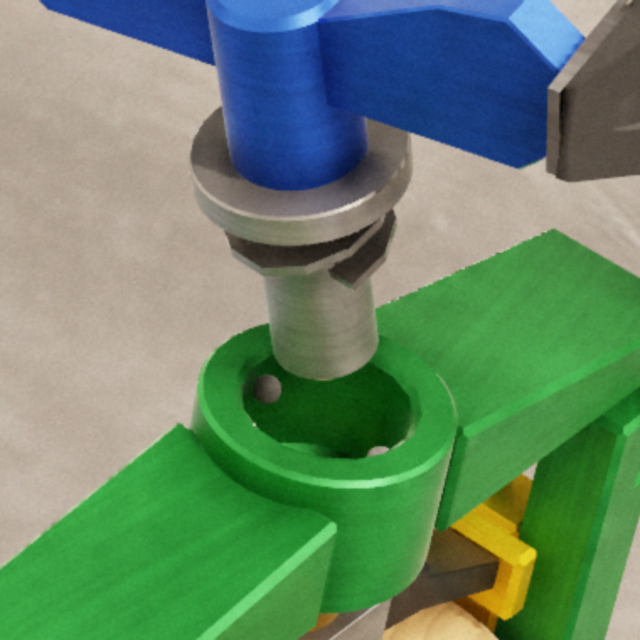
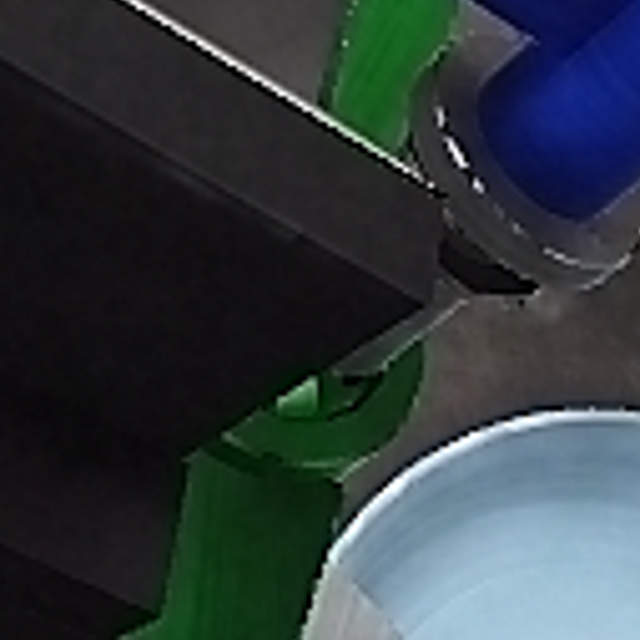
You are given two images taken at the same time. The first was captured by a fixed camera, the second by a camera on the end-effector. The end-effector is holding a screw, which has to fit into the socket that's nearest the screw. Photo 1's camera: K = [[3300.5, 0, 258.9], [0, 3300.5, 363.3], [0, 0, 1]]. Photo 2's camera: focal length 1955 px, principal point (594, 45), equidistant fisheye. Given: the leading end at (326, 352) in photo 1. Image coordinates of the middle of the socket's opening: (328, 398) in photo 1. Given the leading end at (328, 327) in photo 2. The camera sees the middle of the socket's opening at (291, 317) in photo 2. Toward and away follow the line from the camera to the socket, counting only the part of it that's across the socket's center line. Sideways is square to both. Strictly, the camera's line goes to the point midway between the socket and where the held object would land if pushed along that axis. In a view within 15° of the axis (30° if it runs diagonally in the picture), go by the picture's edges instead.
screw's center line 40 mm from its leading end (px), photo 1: (289, 75)
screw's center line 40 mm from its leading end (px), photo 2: (620, 82)
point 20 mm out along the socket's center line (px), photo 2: (388, 227)
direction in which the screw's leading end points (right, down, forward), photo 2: [-0.67, 0.58, 0.46]
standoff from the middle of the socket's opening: 4.1 mm
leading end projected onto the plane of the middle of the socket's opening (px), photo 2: (309, 344)
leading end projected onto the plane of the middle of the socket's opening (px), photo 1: (321, 381)

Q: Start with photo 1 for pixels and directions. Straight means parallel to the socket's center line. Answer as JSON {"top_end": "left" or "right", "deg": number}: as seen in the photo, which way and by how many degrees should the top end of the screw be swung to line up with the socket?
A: {"top_end": "right", "deg": 13.8}

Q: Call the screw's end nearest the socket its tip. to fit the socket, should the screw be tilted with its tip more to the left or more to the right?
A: left

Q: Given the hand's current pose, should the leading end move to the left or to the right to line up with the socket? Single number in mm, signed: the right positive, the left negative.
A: +1.2

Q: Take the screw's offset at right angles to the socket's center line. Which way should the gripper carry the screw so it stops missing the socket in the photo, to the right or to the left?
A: It should carry it to the right.

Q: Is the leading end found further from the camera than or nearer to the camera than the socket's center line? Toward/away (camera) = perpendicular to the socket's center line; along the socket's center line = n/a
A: further

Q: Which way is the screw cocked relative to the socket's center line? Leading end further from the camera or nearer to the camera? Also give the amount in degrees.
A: further, 7.2°
